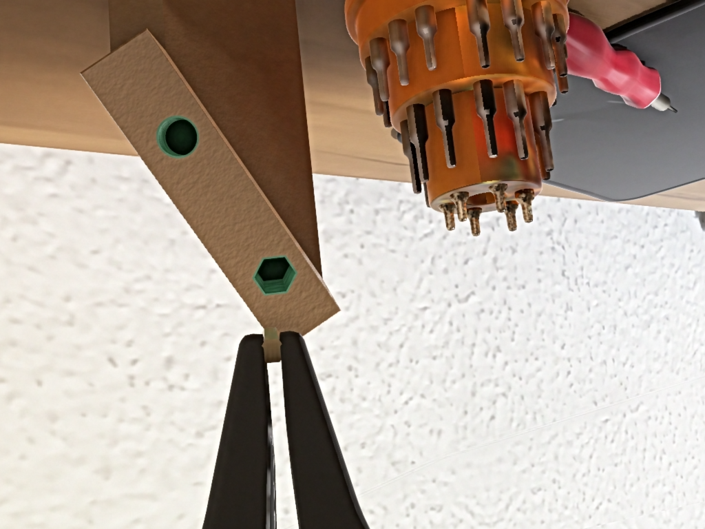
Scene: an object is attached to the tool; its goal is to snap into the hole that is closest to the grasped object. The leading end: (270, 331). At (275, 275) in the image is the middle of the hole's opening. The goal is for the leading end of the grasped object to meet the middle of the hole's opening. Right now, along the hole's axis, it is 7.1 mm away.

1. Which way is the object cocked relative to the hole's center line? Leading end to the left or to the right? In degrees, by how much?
1° right

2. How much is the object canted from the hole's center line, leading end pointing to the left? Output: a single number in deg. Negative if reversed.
-1

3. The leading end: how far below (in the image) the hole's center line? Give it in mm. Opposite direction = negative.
9

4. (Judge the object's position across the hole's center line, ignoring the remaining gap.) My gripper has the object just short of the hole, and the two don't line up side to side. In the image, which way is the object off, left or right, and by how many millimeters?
Left, 1 mm

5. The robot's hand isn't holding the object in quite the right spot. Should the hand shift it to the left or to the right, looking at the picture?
It should shift it to the right.

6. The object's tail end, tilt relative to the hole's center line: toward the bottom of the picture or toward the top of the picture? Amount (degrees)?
7° up

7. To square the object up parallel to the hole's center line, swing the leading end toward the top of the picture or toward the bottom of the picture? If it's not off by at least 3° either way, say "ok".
up
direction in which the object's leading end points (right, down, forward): [-0.12, -0.02, 0.99]
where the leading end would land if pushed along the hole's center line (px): (268, 322)
